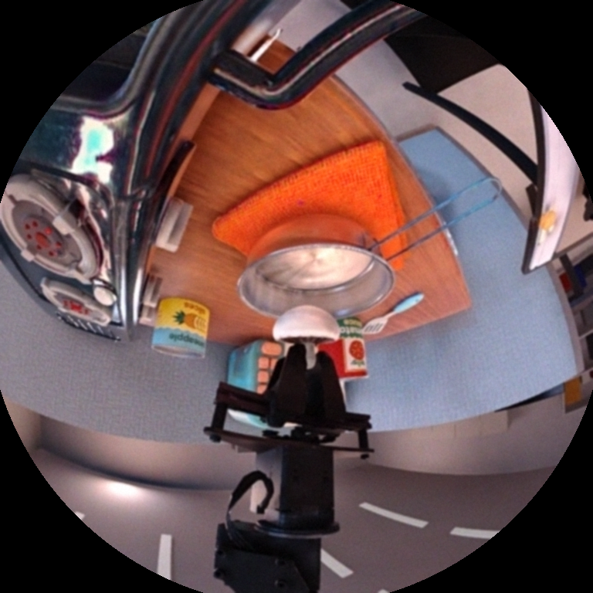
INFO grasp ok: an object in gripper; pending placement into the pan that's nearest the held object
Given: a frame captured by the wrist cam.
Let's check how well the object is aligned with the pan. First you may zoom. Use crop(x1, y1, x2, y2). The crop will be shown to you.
crop(210, 110, 490, 390)
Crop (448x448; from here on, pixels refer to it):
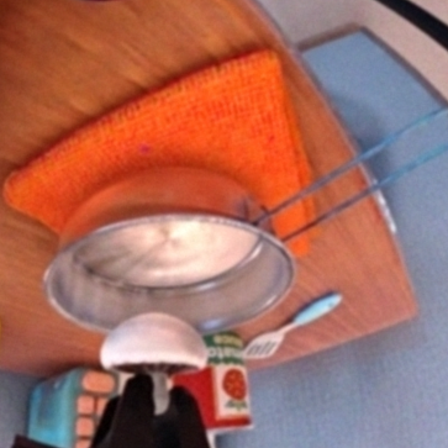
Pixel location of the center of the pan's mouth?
(168,297)
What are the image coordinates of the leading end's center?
(154,314)
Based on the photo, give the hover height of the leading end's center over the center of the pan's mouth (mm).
0
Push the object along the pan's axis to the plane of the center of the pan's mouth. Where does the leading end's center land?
(154,314)
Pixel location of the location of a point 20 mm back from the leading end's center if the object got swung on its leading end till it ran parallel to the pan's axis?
(156,358)
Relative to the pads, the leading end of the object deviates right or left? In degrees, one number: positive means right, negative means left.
-15
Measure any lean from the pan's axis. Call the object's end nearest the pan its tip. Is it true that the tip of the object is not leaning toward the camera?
No
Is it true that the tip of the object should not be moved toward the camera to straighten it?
Yes
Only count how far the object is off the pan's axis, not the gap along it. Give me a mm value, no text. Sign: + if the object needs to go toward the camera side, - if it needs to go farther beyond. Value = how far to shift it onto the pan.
16
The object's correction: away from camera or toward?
Toward the camera.
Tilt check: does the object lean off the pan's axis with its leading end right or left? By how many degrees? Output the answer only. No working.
3 degrees right
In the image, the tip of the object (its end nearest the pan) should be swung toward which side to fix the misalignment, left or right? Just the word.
left
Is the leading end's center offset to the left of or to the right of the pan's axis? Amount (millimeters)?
6 mm left
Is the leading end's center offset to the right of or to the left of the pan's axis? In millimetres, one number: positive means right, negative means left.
-6
